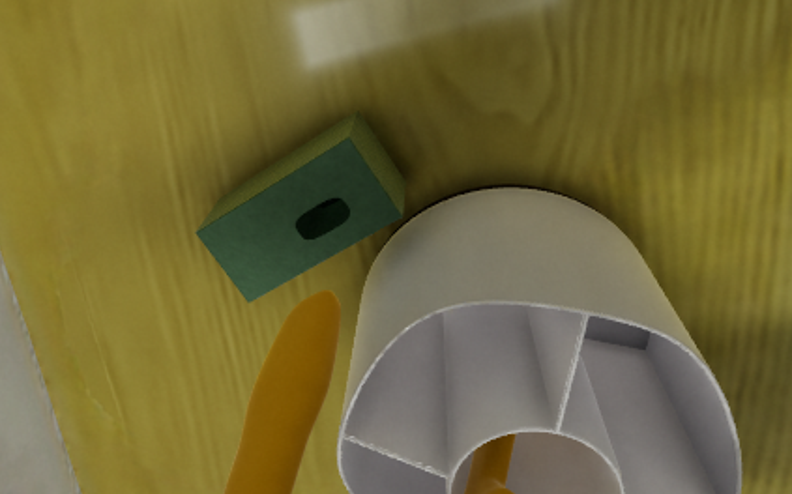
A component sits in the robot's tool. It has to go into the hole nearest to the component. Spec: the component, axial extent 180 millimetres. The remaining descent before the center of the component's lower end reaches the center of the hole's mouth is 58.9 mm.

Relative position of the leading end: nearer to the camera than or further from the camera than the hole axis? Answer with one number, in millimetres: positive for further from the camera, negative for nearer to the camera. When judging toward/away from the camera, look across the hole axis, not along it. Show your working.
Leading end at (318, 299), hole at (322, 219)
Gap along the axis ≈ 58.9 mm
Pushed straight in, it lands at (338, 227)
Its miss has a component of 3.1 px further from the camera
Scale that way ≈ 2.4 px/mm
Offset = 3.1 / 2.4 = 1.3 mm
Answer: 1.3

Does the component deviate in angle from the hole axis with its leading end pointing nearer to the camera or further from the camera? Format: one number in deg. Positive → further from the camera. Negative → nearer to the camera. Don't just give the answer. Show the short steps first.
If it were straight, the component would be seen about 29° from end-on
It's seen about 31° from end-on
Its back end leans 31 - 29 = 2° further from the camera, so its leading end points nearer to the camera
Answer: -2
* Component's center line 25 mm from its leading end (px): (304, 343)
